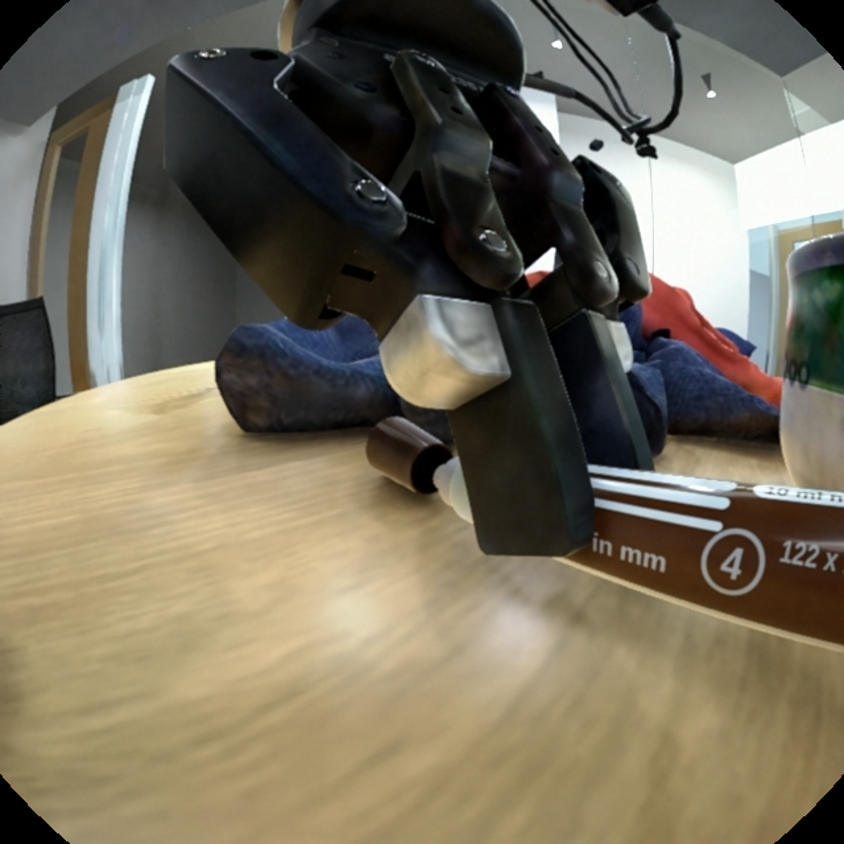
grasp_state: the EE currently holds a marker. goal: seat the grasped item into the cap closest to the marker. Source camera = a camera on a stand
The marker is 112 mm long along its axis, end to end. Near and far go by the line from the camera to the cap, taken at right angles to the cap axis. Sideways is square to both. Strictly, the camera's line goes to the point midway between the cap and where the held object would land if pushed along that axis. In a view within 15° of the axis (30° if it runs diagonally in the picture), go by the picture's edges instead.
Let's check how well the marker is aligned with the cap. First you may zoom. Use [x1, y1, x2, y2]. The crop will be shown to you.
[340, 420, 480, 560]
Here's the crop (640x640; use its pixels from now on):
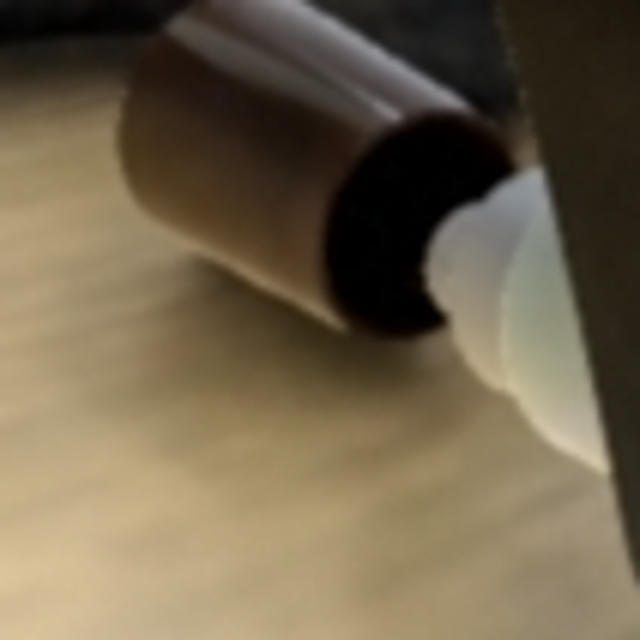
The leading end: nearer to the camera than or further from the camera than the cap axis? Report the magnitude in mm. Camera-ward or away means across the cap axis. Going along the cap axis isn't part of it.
nearer, 1 mm
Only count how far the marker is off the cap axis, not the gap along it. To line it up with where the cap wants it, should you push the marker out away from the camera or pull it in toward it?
Push out
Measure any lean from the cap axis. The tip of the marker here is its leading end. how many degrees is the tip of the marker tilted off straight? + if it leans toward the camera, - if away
-11°
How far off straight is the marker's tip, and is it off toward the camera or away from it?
11°, away from the camera
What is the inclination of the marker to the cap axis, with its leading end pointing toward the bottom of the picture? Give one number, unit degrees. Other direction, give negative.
8
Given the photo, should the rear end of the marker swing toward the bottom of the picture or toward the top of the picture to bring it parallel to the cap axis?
down
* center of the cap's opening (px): [424, 228]
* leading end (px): [412, 253]
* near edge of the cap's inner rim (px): [346, 181]
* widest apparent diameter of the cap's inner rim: 228 px
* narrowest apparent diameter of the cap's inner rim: 171 px
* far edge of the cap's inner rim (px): [495, 270]
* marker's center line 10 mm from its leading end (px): [507, 281]
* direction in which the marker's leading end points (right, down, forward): [-0.49, -0.03, 0.87]
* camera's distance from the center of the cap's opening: 10.4 cm
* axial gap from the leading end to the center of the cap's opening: 2 mm
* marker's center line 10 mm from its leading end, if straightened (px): [517, 315]
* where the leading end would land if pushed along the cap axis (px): [395, 242]
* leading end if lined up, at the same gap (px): [441, 238]
